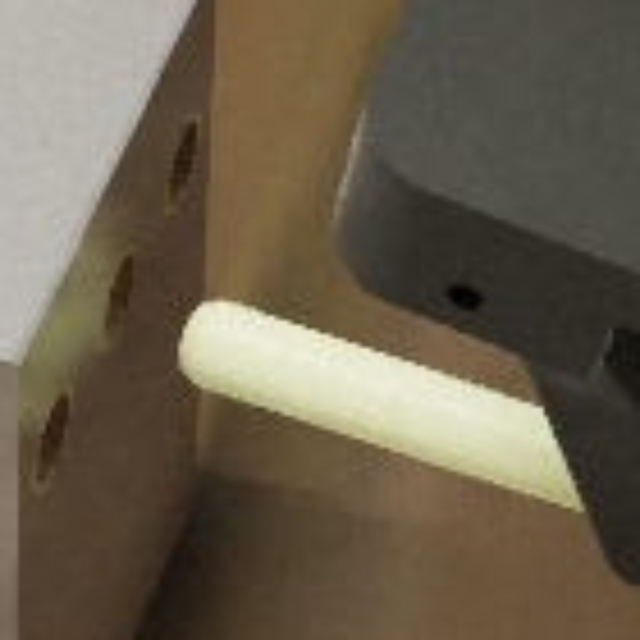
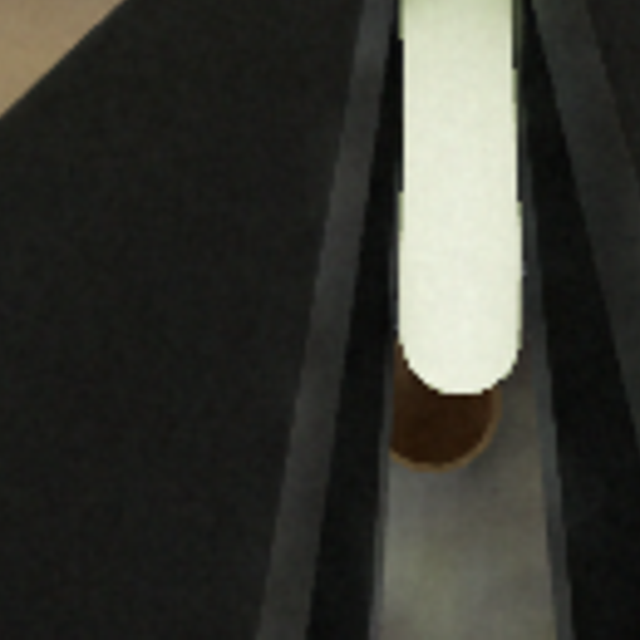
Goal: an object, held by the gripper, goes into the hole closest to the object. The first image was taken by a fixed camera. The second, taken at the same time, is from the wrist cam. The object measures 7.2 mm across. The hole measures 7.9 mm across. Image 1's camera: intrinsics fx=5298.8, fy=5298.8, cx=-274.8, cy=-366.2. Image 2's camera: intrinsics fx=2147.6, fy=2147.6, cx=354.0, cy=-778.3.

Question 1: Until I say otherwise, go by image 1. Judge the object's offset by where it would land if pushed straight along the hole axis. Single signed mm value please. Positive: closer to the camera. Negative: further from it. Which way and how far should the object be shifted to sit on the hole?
-1

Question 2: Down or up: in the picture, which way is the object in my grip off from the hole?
down

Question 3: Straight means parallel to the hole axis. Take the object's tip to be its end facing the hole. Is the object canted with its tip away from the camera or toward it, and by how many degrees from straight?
Tip toward the camera, 3°

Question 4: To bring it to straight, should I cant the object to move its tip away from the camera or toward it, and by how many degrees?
Tip away from the camera, 3°

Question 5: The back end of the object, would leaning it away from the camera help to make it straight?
No

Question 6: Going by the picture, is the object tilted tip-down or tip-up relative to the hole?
tip-up

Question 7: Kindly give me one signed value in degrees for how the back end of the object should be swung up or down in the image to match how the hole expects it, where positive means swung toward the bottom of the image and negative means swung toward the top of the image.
-2°

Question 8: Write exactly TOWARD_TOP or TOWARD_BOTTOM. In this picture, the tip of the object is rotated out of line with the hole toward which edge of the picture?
TOWARD_TOP
